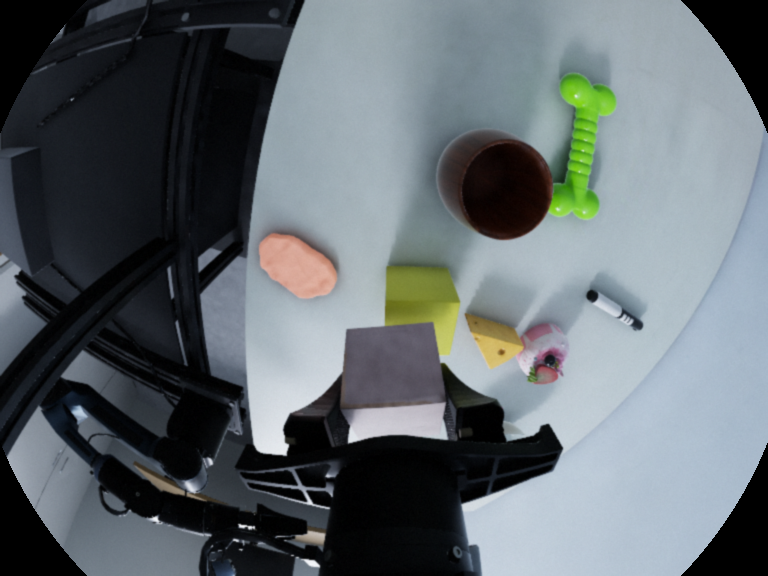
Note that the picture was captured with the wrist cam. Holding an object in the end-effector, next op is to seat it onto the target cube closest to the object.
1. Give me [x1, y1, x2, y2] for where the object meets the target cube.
[250, 260, 510, 520]
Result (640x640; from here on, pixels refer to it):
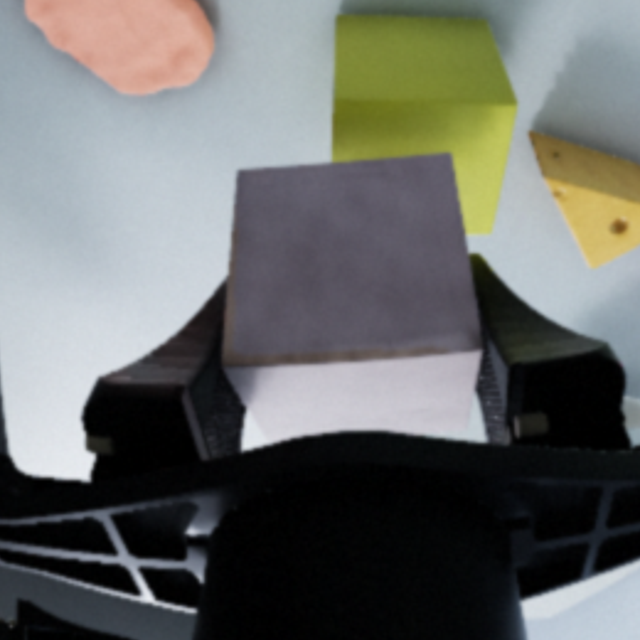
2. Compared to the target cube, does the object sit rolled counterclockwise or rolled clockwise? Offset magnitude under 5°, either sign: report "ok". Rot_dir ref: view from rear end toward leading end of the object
Counterclockwise
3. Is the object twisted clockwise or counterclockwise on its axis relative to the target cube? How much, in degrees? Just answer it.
Counterclockwise, 7°
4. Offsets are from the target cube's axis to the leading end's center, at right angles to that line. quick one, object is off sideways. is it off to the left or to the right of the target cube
to the left
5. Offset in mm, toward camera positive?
4.7 mm
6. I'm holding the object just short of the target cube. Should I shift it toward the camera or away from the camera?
I should shift it away from the camera.
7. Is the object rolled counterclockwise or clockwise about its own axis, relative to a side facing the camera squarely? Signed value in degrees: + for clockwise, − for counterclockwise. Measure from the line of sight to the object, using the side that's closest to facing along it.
-3
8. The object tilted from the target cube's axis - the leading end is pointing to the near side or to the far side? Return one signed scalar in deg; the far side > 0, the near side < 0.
-11
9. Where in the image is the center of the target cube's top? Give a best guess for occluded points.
[419, 174]
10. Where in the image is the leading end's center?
[352, 222]
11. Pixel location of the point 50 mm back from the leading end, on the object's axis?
[358, 373]
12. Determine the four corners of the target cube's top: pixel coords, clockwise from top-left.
[332, 98], [520, 102], [492, 236], [329, 235]
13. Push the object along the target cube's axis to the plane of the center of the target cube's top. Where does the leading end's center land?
[351, 168]
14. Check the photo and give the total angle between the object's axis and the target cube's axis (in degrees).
11°
